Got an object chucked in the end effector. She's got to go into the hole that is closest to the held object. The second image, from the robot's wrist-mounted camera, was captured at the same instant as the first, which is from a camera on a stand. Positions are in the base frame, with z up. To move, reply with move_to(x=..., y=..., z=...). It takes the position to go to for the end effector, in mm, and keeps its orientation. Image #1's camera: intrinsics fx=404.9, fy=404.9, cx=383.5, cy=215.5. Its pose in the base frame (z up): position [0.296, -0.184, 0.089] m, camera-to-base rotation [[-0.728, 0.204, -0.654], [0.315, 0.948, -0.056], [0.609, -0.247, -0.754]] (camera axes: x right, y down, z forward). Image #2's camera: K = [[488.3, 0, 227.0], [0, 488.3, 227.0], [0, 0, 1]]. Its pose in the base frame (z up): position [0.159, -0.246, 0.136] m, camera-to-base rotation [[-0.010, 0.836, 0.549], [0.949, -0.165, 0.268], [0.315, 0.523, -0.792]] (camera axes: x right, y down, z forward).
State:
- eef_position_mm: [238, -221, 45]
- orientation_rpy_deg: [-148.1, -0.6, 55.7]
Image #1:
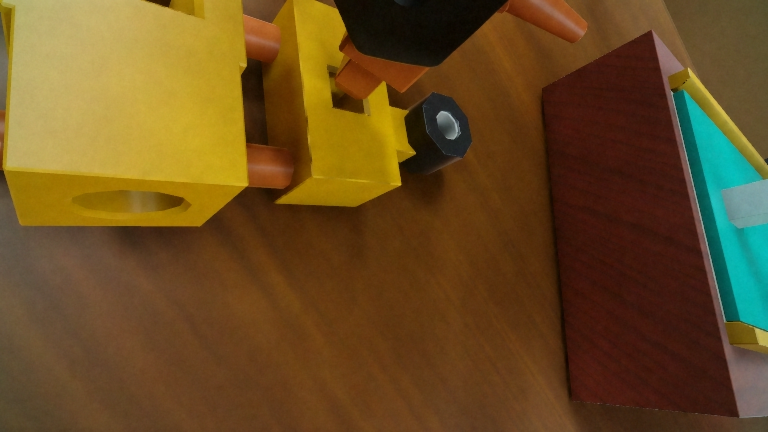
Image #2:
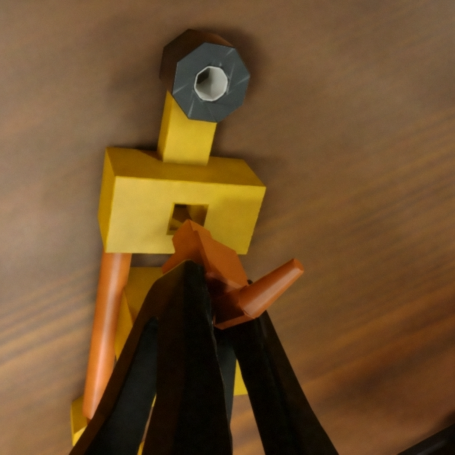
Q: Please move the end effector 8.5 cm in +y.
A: move_to(x=238, y=-136, z=45)
